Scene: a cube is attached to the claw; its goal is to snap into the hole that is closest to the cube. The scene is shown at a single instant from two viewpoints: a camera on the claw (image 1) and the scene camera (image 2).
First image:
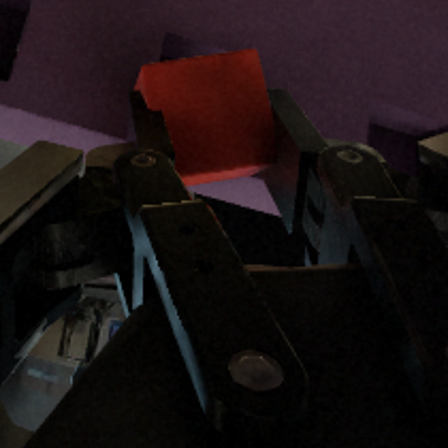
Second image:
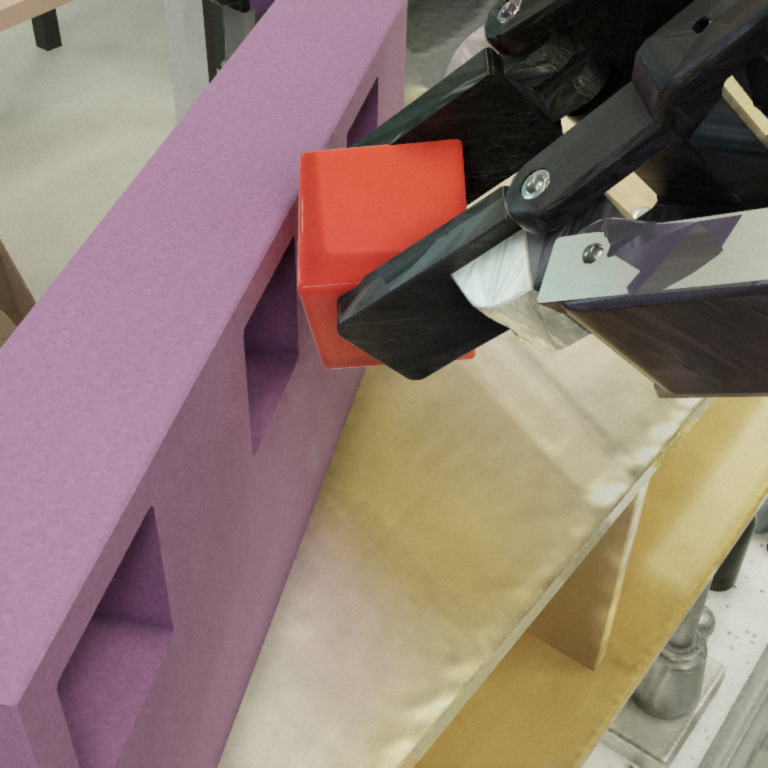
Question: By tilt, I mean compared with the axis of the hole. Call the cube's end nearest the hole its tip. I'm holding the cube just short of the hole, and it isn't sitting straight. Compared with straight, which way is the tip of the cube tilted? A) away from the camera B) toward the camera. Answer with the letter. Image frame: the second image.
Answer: B
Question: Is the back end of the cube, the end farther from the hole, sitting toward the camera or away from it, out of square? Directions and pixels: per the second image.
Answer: Away from it
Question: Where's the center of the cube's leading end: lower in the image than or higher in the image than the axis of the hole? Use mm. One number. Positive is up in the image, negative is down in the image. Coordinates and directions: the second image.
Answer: 16.3
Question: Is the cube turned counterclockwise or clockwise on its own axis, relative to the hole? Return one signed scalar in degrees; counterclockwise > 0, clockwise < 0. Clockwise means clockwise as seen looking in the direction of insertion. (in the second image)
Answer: 22.5
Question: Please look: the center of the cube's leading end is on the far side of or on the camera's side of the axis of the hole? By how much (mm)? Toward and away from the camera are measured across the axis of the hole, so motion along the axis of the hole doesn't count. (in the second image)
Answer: camera's side, 7.1 mm
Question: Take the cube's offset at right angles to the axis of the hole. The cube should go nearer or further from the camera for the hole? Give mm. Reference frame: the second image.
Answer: Further, 7.1 mm.
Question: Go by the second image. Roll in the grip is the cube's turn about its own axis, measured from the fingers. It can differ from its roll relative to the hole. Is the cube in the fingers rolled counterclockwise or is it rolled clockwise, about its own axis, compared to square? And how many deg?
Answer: counterclockwise, 8.4°
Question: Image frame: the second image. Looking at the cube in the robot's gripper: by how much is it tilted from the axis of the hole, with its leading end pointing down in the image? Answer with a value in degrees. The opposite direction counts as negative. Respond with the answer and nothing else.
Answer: 12.9
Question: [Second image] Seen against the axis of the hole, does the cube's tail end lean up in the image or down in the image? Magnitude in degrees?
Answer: up, 12.9°
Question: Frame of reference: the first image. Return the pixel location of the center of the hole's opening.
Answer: [204, 90]
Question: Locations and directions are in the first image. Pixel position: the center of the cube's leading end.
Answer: [191, 133]
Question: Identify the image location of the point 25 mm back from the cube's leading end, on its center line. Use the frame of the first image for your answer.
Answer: [208, 115]
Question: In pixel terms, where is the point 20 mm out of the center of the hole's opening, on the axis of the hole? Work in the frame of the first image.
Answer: [233, 68]
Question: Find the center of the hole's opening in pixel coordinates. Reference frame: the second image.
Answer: [273, 345]
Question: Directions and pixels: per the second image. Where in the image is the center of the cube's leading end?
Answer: [310, 263]
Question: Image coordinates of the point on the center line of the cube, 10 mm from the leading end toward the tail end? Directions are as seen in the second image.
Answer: [364, 259]
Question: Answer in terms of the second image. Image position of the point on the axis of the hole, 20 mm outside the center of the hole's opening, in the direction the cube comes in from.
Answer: [375, 361]
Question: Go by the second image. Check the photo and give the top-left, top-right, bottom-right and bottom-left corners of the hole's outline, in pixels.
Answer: [294, 233], [298, 357], [252, 460], [243, 330]
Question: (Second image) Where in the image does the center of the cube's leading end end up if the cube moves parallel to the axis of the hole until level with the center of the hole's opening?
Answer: [276, 258]
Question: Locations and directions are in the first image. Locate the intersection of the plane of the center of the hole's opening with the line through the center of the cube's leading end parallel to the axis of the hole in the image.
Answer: [182, 139]
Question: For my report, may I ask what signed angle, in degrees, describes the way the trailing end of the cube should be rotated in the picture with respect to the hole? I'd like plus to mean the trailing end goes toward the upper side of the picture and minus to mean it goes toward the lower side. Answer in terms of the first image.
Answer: +5.0°
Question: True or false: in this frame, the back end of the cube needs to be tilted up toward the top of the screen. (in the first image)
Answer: True
